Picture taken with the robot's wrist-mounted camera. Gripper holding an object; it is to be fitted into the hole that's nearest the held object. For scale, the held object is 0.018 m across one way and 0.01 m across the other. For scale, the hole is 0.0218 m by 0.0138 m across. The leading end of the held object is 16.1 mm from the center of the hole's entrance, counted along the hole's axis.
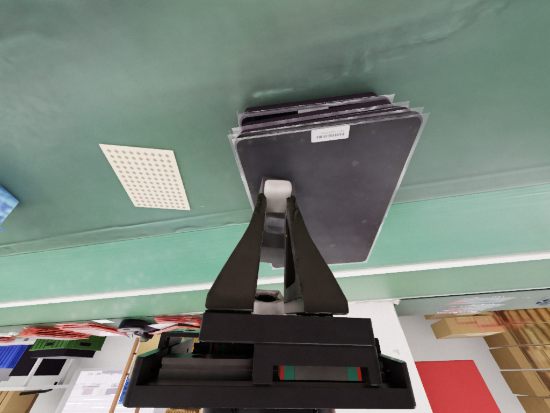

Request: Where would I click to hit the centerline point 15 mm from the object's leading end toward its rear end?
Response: (276, 195)

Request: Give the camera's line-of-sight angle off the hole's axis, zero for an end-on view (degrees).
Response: 37.9

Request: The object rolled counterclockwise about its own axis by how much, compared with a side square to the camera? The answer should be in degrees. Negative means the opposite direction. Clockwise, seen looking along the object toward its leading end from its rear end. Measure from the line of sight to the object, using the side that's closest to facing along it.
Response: 8.5

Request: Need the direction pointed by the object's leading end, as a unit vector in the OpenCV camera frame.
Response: [-0.10, 0.66, 0.75]

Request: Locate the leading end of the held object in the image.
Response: (274, 208)

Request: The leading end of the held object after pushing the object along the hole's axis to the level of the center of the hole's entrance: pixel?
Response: (270, 221)

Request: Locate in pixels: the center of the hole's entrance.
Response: (279, 225)

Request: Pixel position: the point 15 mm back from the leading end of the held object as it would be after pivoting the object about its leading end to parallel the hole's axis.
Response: (279, 195)

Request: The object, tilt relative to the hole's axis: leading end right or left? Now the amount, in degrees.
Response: 7.8° right

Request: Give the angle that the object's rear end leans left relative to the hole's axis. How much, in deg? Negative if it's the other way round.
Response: 7.8

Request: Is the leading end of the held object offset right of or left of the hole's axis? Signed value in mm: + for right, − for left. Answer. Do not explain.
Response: -8.2

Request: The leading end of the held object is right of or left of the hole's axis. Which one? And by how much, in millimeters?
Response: 8.2 mm left

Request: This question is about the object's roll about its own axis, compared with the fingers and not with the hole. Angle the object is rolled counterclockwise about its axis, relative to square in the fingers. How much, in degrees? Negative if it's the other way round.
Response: 2.8
